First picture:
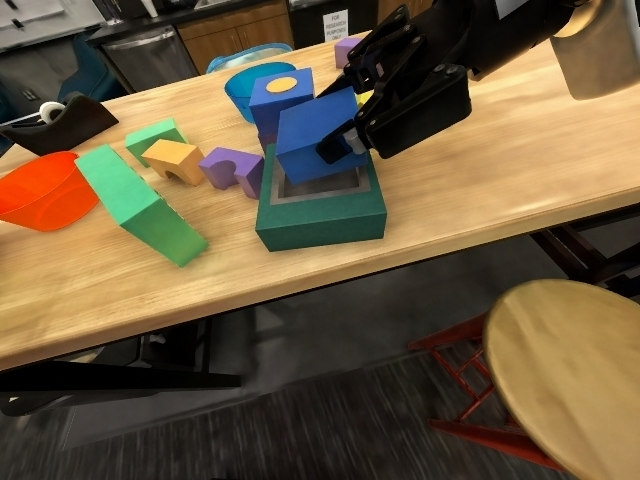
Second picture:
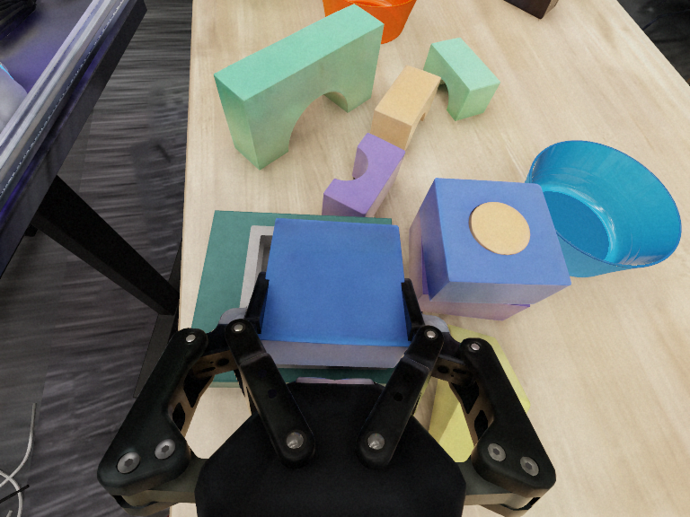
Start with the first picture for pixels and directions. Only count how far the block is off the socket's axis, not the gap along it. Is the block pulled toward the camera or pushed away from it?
pushed
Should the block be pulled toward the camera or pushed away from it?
pulled
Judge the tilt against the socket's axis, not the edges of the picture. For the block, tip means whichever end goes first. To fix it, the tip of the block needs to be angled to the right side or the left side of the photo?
It needs to be angled to the left side.
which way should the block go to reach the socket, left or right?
left
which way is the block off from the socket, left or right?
right
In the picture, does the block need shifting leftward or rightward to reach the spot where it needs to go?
It needs shifting leftward.
